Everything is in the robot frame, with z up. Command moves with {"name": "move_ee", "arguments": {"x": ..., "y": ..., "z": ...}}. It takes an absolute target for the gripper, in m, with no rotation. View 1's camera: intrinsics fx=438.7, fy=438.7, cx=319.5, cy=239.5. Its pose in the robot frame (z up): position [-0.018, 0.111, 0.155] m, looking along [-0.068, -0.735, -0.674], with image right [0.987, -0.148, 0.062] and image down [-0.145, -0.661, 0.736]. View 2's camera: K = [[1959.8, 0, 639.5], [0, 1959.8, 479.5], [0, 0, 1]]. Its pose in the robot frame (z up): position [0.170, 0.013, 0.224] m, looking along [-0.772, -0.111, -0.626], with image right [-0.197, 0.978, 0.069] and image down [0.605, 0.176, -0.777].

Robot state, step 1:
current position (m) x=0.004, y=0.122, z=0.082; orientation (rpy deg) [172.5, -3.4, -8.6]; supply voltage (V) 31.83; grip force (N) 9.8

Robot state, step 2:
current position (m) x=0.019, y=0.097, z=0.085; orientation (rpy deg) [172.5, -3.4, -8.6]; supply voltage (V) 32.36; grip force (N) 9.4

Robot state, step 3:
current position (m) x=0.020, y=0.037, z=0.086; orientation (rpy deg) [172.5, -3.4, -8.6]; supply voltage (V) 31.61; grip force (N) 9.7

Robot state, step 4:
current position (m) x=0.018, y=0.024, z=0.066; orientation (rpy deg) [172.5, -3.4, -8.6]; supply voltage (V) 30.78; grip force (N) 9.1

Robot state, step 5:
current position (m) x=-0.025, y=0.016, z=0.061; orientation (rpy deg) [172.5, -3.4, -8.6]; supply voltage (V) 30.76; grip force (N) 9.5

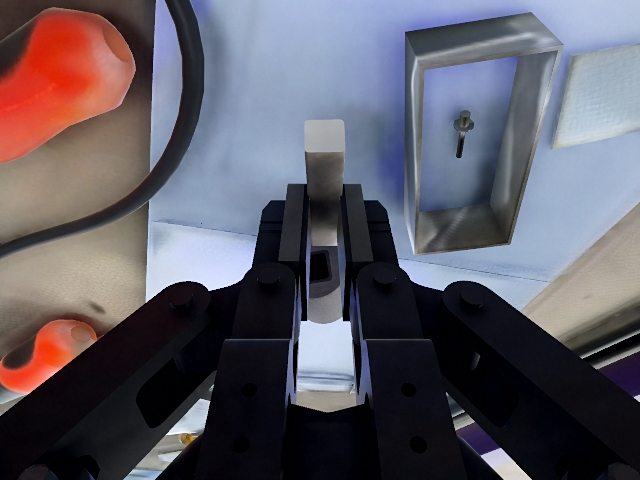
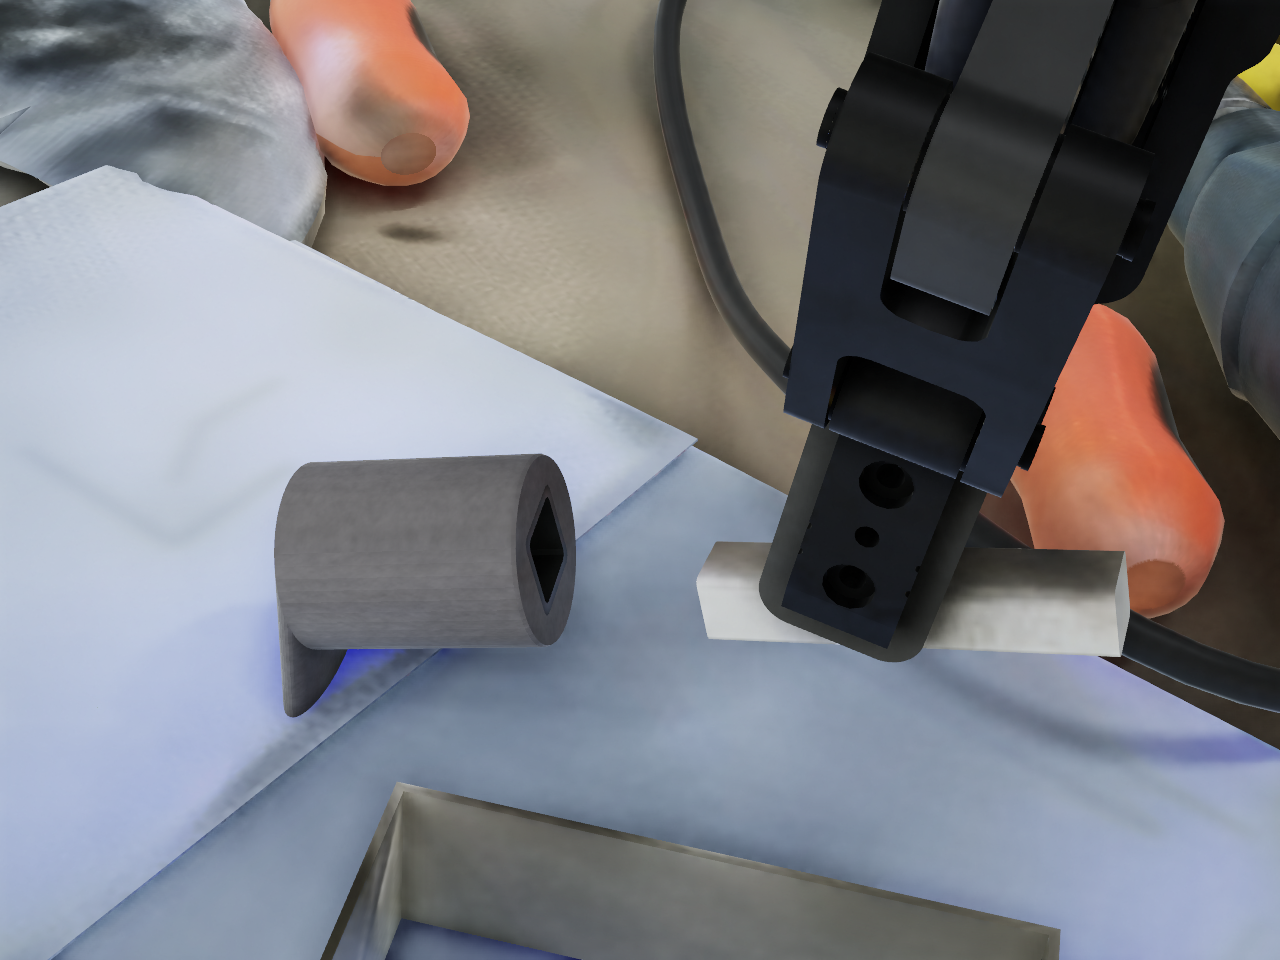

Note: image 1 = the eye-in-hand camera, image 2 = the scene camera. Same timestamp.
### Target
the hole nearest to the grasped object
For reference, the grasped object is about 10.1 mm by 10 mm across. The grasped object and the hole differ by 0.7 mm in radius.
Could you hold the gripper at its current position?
{"name": "move_ee", "arguments": {"x": -0.025, "y": 0.016, "z": 0.061}}
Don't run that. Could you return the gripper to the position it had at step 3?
{"name": "move_ee", "arguments": {"x": 0.020, "y": 0.037, "z": 0.086}}
